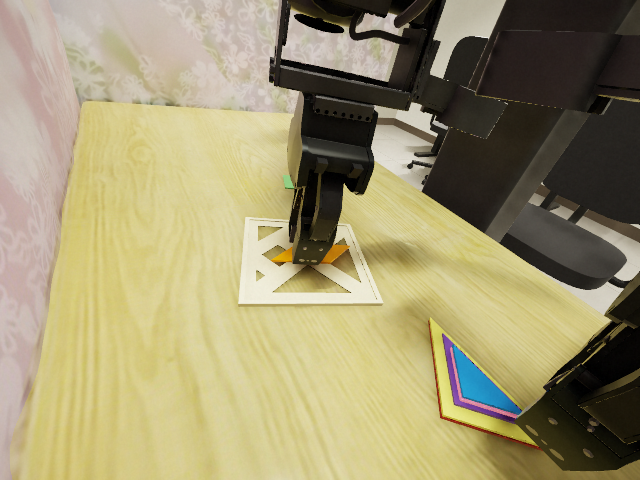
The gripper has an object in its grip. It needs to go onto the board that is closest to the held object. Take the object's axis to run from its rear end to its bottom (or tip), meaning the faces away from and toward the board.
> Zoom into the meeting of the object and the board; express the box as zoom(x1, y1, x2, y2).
zoom(190, 150, 450, 410)
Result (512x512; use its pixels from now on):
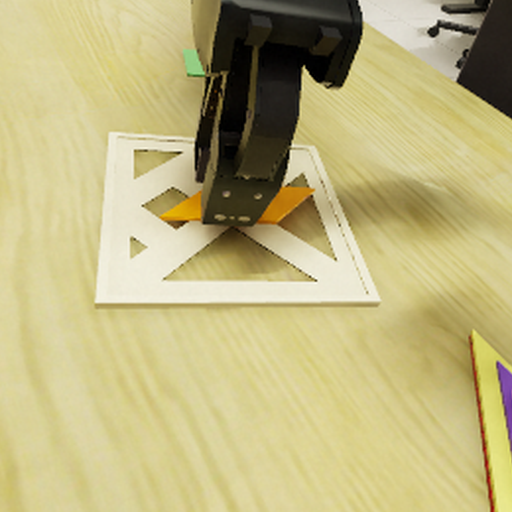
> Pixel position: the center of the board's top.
(228, 209)
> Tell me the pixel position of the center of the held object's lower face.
(243, 204)
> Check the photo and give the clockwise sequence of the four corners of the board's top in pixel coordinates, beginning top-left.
(116, 137), (308, 150), (369, 298), (106, 298)
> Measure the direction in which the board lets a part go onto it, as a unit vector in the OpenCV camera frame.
[-0.19, 0.79, 0.58]
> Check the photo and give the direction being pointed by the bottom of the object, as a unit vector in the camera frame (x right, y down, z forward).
[-0.19, 0.78, 0.59]
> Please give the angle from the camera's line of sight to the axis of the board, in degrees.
50
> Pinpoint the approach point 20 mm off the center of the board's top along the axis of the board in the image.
(234, 180)
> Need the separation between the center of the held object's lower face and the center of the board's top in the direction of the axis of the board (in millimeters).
3
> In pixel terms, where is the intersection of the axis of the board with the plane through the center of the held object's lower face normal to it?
(229, 204)
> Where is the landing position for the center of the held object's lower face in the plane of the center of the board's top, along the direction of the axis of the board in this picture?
(242, 208)
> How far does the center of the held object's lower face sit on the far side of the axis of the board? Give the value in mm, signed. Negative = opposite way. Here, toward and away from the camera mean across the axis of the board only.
3
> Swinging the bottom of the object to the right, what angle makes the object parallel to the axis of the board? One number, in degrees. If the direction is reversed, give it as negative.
1
